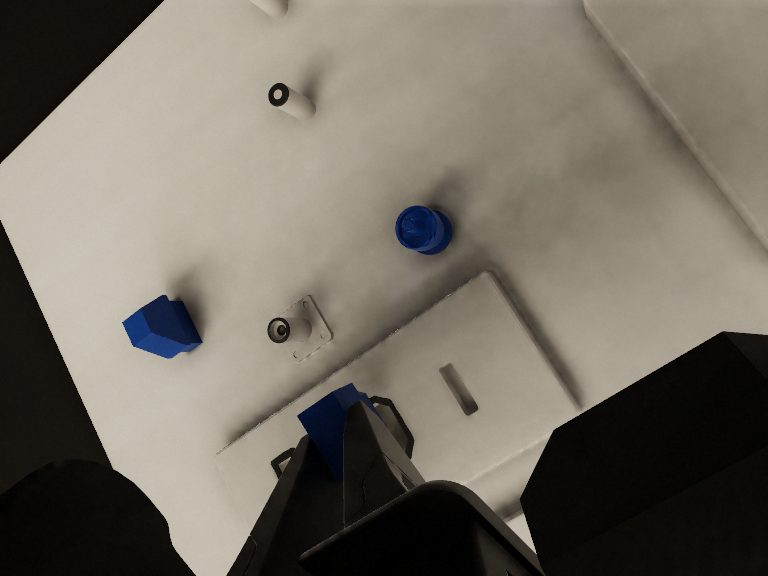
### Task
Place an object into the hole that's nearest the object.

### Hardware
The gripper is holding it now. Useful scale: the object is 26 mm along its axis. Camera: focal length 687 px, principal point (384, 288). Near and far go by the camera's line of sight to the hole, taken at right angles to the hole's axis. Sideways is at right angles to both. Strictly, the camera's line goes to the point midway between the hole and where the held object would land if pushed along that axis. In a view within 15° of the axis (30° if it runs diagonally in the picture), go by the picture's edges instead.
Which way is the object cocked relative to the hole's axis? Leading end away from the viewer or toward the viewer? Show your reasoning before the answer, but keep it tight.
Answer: Leading end at (366, 417)
20 mm back along its center line: (342, 432)
If it were straight, that would be at (336, 428)
The difference has a component of 4.7 px toward the viewer
At about 3.29 px/mm, that's 4.7 / 3.29 = 1.4 mm
Its back end leans asin(1.4 / 20) = 4° that way, so its leading end points away from the viewer
So: Away

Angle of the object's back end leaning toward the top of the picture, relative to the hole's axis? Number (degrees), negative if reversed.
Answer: -5
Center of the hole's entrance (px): (386, 430)
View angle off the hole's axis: 24°
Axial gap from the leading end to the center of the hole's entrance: 11.9 mm
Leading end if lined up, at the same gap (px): (371, 436)
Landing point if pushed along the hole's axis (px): (381, 412)
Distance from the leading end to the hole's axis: 5.7 mm
